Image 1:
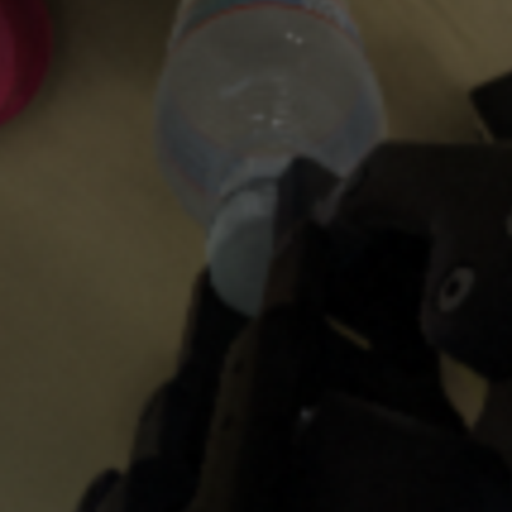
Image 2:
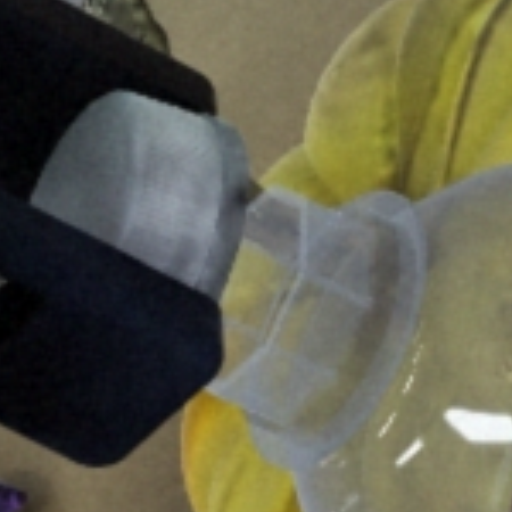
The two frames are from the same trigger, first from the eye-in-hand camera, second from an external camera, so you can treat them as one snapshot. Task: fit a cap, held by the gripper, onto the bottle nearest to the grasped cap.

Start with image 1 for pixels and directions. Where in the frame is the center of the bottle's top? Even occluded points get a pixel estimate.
x=271, y=214
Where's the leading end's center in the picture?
x=272, y=235
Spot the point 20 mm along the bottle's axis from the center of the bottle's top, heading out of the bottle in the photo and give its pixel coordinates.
x=273, y=263
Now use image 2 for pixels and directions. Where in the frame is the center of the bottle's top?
x=245, y=288
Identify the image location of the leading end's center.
x=178, y=256
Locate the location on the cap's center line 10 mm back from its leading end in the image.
x=92, y=224
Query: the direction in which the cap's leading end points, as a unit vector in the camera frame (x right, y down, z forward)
[0.87, 0.31, 0.37]
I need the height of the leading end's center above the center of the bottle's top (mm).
7.9
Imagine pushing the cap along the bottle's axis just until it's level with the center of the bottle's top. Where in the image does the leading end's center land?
x=243, y=285
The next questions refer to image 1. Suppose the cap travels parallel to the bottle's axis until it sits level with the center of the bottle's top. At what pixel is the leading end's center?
x=271, y=217
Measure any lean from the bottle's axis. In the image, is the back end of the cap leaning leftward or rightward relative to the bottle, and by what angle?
Rightward, 4°
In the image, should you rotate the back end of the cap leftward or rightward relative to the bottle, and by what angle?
Leftward, 4°
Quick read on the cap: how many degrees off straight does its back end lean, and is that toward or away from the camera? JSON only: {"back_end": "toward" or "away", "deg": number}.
{"back_end": "away", "deg": 2}
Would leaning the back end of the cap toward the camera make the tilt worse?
No
